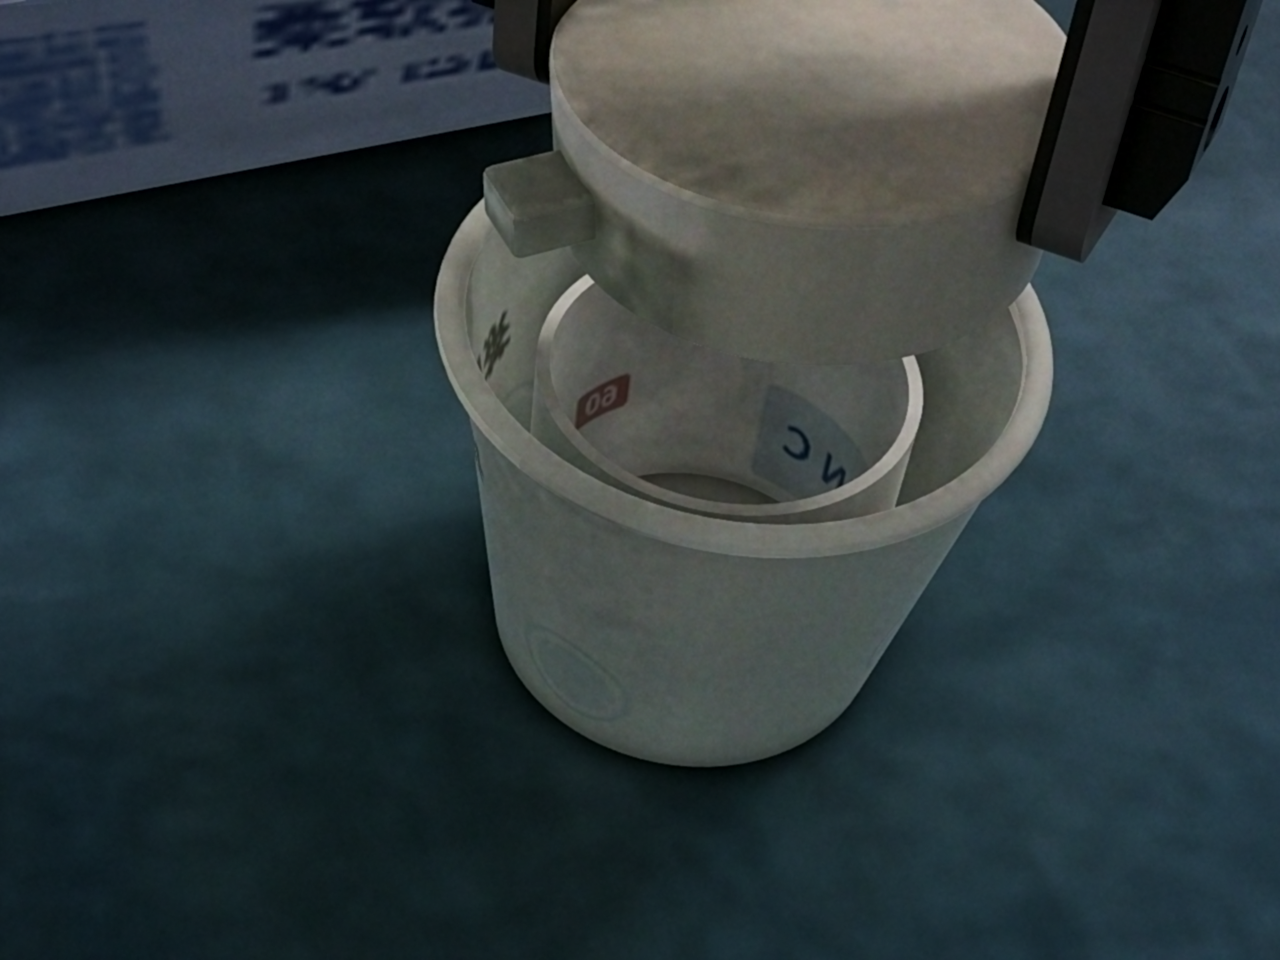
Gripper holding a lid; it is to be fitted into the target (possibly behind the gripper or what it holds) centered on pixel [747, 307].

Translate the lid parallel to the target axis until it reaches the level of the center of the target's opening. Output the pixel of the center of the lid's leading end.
(773, 336)

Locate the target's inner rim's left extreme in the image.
(467, 254)

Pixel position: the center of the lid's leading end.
(799, 204)

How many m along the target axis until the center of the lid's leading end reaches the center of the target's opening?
0.0197 m

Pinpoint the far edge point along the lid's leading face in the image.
(824, 71)

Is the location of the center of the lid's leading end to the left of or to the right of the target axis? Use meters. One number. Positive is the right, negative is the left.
+0.0036

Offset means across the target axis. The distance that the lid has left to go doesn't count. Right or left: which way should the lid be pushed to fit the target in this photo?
It should be pushed to the left.

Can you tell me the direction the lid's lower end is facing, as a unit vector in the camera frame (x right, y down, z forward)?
[-0.03, 0.70, 0.71]

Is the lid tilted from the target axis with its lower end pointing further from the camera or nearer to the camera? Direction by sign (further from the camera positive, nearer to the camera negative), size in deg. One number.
-1

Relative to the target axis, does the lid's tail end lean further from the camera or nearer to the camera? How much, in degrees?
Further, 1°

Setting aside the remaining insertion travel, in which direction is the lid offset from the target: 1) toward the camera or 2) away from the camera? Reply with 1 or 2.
1

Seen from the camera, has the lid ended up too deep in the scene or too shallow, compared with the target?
Too shallow

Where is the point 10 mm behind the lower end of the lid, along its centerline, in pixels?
(808, 128)

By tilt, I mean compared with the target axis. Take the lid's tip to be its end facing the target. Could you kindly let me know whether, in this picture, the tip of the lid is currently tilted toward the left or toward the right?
The tip is tilted toward the right.

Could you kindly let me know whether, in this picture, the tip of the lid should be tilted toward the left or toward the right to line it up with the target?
The tip should be tilted toward the left.
